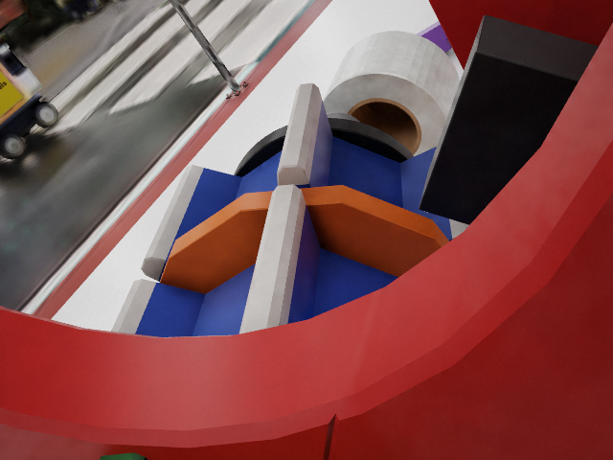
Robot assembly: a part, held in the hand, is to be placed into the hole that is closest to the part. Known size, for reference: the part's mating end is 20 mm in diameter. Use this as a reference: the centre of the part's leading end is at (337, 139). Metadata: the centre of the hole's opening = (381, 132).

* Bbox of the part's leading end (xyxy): [306, 110, 368, 166]
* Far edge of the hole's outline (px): (370, 158)
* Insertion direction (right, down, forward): [0.27, -0.65, 0.71]
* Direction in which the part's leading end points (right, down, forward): [0.08, -0.55, 0.83]
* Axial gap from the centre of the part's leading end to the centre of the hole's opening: 3.9 mm
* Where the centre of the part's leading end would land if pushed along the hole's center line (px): (340, 131)
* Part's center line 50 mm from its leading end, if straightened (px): (286, 255)
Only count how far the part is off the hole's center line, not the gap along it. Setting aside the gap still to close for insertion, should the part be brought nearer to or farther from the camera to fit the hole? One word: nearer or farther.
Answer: nearer
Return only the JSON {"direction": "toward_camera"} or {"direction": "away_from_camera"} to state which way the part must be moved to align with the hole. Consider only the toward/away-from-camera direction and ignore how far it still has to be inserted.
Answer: {"direction": "toward_camera"}
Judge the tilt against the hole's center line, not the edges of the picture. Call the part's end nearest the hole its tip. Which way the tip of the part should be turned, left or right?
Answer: It should be turned to the right.
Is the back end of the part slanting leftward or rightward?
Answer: It slants rightward.
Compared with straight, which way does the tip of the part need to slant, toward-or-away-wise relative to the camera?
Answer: Toward the camera
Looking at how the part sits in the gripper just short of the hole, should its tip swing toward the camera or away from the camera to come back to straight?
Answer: Its tip should swing 12° toward the camera.
